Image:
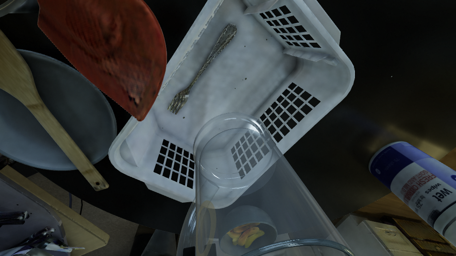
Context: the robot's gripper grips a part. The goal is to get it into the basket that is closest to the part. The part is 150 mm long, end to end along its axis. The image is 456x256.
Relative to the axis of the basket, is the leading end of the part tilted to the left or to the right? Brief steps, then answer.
Leading end at (232, 147)
50 mm back along its center line: (240, 173)
If it were straight, that would be at (240, 177)
The difference has a component of 1.4 px to the right
At about 1.02 px/mm, that's 1.4 / 1.02 = 1.4 mm
Its rear end leans asin(1.4 / 50) = 2° that way, so its leading end points to the left
Answer: left

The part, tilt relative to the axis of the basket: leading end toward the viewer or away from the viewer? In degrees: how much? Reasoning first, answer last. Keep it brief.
Leading end at (232, 147)
50 mm back along its center line: (240, 173)
If it were straight, that would be at (240, 177)
The difference has a component of 2.7 px toward the viewer
At about 0.74 px/mm, that's 2.7 / 0.74 = 3.6 mm
Its rear end leans asin(3.6 / 50) = 4° that way, so its leading end points away from the viewer
Answer: away, 4°

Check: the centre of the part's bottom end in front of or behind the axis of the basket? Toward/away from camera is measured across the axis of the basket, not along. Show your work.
Leading end at (232, 147), basket at (231, 122)
Gap along the axis ≈ 18.4 mm
Pushed straight in, it lands at (230, 139)
Its miss has a component of 16.0 px away from the viewer
Scale that way ≈ 0.67 px/mm
Offset = 16.0 / 0.67 = 23.9 mm
Answer: behind

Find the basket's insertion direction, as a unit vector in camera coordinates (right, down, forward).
[-0.14, -0.49, 0.86]
